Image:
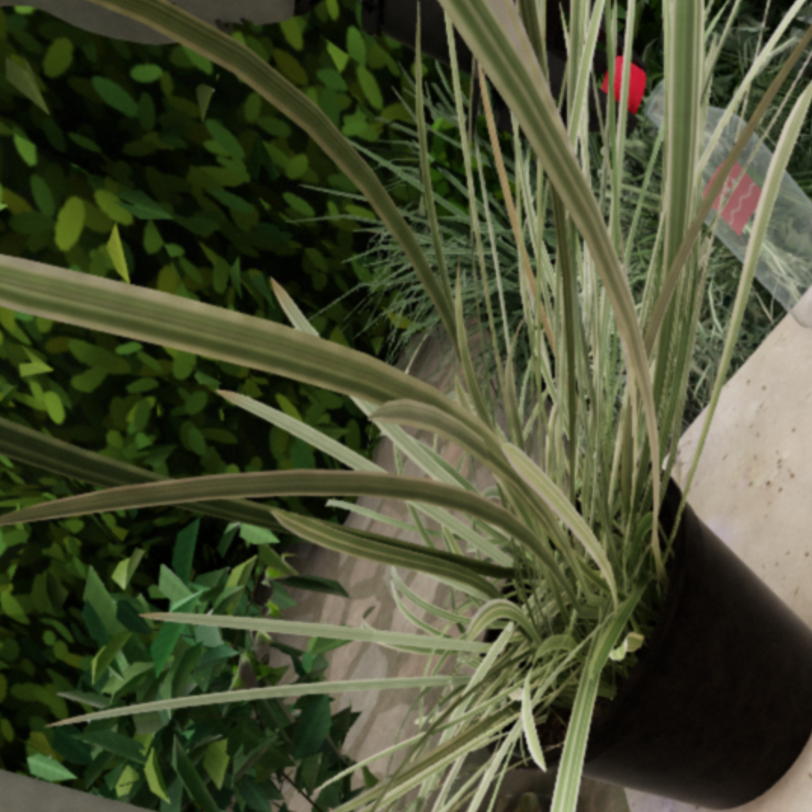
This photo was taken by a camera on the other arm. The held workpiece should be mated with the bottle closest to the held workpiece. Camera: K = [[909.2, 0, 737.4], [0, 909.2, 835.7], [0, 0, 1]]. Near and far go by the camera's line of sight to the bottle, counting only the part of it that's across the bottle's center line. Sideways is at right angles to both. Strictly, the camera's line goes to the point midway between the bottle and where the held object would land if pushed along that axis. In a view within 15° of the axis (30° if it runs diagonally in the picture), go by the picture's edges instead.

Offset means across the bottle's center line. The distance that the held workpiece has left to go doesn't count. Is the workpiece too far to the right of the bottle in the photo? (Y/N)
N

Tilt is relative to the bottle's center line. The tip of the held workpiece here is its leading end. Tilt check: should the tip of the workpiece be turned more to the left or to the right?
left
